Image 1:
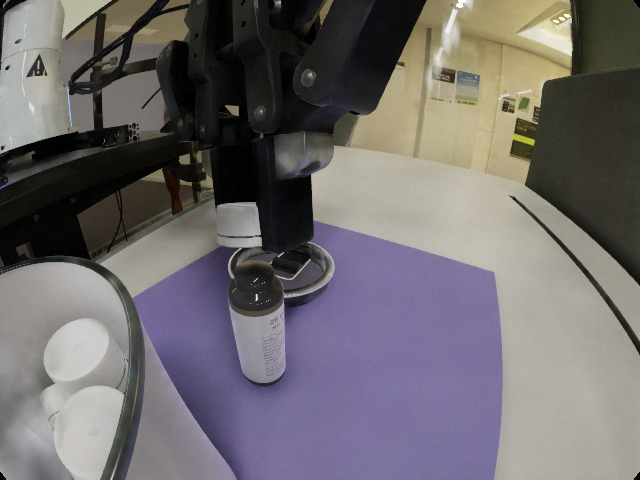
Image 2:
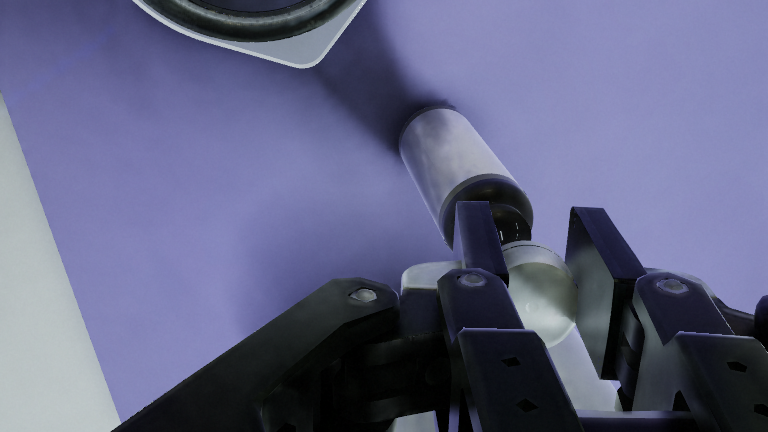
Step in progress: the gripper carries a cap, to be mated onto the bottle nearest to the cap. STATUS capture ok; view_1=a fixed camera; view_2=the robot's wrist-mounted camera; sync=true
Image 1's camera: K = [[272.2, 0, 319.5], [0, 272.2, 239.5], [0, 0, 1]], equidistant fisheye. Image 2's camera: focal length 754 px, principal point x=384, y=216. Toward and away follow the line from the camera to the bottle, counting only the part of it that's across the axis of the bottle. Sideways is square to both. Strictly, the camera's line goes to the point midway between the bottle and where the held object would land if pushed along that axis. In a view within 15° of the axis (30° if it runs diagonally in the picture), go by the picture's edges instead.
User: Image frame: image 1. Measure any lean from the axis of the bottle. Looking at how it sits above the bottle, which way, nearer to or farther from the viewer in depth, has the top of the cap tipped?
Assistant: Away from the viewer
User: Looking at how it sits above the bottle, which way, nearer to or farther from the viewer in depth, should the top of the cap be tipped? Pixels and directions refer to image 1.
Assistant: Toward the viewer
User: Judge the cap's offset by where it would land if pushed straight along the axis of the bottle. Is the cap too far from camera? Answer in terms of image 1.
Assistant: No
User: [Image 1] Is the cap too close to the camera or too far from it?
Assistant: Too close
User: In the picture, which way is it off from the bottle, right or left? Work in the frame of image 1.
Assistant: left
